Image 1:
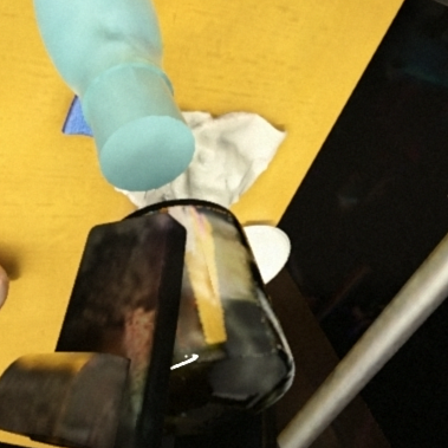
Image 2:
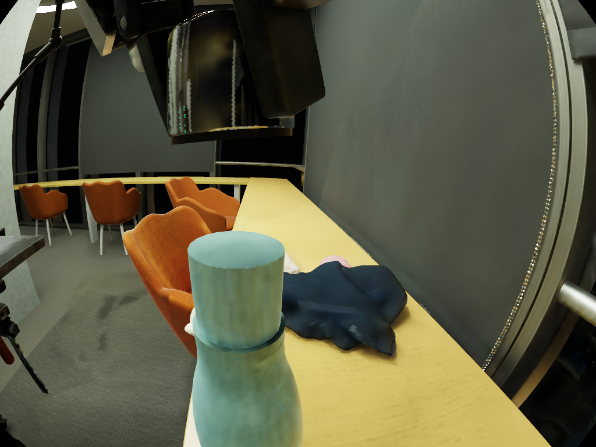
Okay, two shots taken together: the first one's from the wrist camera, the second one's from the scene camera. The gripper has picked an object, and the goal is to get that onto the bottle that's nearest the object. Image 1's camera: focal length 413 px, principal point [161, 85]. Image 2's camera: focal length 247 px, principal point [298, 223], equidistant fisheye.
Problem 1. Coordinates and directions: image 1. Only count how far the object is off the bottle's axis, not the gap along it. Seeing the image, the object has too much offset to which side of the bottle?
The left
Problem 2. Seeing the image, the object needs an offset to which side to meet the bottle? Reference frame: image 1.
The right
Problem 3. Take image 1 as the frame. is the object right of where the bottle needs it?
no
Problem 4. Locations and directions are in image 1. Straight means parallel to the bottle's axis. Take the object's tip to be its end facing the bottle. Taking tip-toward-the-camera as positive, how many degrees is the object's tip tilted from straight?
2 degrees
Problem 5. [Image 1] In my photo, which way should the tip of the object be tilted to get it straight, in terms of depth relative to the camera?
Away from the camera
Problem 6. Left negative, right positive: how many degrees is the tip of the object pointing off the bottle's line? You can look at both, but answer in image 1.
7°
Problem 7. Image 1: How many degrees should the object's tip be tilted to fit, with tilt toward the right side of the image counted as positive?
-7°
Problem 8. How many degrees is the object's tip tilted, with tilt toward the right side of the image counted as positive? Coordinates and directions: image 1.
7°
